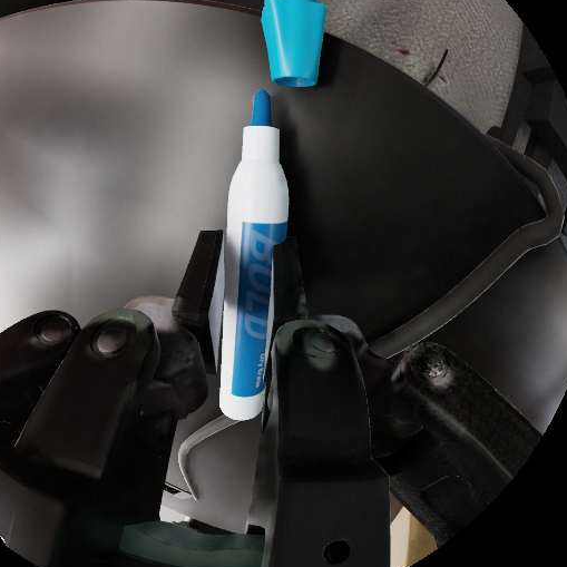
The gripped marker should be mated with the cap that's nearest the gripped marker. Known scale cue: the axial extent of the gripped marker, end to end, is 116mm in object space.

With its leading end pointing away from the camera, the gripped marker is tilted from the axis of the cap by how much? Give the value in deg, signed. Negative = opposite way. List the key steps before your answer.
Leading end at (262,90)
50 mm back along its center line: (254,258)
If it were straight, that would be at (257,251)
The difference has a component of 8.5 px towards the camera
At about 1.35 px/mm, that's 8.5 / 1.35 = 6.3 mm
Its back end leans asin(6.3 / 50) = 7° that way, so its leading end points away from the camera
Final answer: +7
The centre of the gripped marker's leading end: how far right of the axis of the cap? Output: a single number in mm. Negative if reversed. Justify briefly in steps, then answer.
Leading end at (262,90), cap at (294,82)
Gap along the axis ≈ 2.0 mm
Pushed straight in, it lands at (262,83)
Its miss has a component of 32.2 px left
Scale that way ≈ 3.6 px/mm
Offset = 32.2 / 3.6 = 8.9 mm
Final answer: -8.9
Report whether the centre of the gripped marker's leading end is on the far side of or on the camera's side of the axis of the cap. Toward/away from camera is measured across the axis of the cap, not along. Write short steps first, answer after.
Leading end at (262,90), cap at (294,82)
Gap along the axis ≈ 2.0 mm
Pushed straight in, it lands at (262,83)
Its miss has a component of 2.9 px away from the camera
Scale that way ≈ 0.81 px/mm
Offset = 2.9 / 0.81 = 3.6 mm
Final answer: Far side
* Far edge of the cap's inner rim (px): (293,86)
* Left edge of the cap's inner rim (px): (274,81)
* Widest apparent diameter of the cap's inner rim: 40 px
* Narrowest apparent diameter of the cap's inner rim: 9 px
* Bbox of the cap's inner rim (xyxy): [274, 77, 314, 86]
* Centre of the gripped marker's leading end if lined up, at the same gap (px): (294,88)
